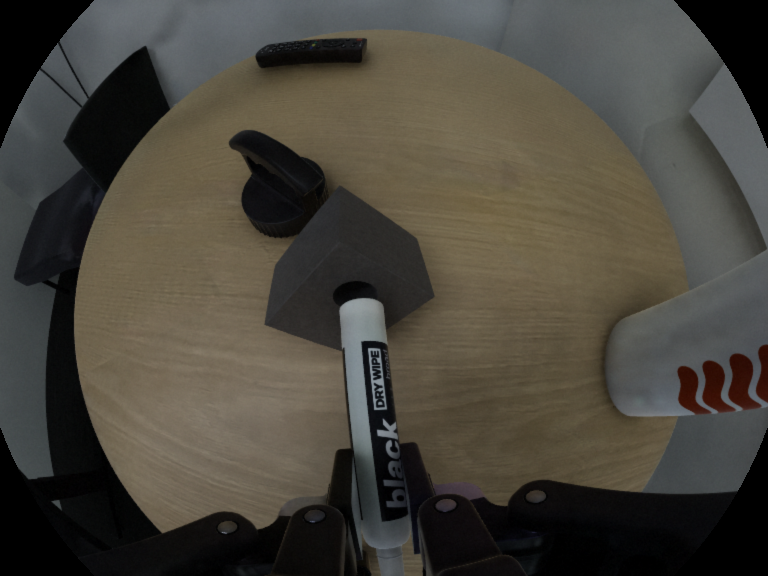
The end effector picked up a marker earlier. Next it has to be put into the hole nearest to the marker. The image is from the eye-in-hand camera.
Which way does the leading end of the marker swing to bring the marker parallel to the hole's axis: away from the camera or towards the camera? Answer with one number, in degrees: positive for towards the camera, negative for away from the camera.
-9

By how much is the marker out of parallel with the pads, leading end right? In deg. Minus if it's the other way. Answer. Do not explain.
0

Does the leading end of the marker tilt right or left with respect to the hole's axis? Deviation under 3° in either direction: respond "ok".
ok

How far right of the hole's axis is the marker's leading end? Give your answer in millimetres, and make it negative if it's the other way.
2

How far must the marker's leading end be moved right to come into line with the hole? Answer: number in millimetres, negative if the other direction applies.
-2
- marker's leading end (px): (361, 308)
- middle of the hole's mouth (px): (355, 296)
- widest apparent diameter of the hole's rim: 45 px
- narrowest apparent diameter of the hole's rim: 28 px
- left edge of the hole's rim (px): (332, 298)
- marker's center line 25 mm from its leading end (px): (366, 366)

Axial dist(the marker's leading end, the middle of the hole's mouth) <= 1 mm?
no
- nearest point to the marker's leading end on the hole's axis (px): (356, 309)
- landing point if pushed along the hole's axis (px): (360, 295)
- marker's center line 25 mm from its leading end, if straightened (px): (366, 363)
